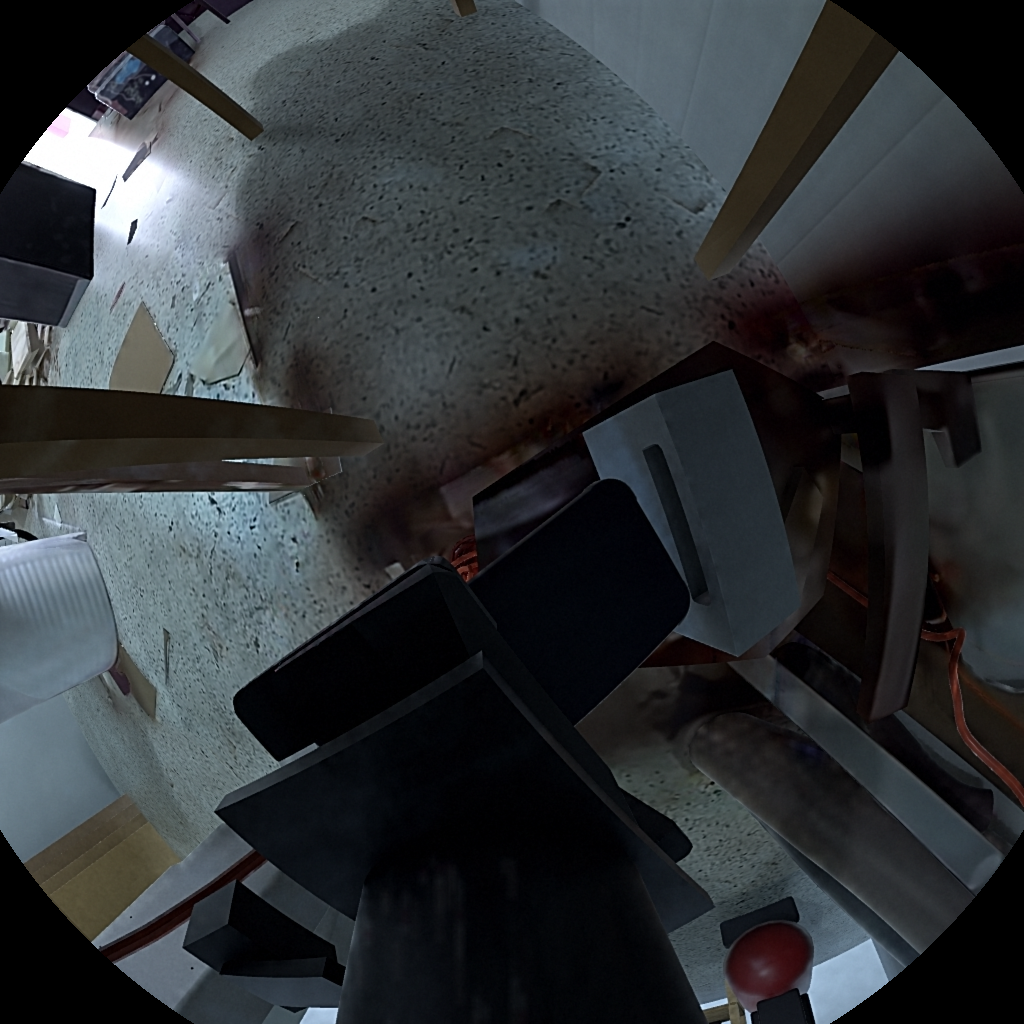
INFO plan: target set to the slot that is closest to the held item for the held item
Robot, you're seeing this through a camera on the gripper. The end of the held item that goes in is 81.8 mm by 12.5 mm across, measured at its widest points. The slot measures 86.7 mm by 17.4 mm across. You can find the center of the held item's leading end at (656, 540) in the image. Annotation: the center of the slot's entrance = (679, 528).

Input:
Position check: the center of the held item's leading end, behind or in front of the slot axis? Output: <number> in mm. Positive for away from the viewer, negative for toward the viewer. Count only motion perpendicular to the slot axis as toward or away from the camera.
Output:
0
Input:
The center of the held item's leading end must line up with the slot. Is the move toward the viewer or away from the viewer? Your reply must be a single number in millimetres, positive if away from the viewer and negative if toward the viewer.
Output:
0
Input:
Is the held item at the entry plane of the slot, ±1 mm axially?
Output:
No
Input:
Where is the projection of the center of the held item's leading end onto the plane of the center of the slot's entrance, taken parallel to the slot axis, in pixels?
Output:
(679, 528)
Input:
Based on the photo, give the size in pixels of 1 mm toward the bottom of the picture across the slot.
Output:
2.0
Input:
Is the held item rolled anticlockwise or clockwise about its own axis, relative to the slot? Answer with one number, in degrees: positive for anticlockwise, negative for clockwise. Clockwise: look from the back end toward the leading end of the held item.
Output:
0.3
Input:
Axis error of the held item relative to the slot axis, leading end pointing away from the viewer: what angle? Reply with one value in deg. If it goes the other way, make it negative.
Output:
3.1
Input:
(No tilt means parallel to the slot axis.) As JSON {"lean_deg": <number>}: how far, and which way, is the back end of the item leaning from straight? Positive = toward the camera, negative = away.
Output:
{"lean_deg": 3.1}
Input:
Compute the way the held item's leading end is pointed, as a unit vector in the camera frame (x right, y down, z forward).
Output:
[0.77, -0.56, 0.30]
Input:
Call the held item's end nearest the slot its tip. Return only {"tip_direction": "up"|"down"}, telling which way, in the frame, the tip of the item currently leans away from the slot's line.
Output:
{"tip_direction": "up"}
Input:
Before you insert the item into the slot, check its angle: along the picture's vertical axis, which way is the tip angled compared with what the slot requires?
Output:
Up
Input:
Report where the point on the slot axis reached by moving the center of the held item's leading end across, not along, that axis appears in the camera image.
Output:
(656, 540)
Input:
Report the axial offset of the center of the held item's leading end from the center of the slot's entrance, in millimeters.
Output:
15 mm
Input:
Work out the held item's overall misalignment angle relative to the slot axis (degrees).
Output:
14.3°
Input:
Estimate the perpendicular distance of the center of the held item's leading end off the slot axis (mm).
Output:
0 mm
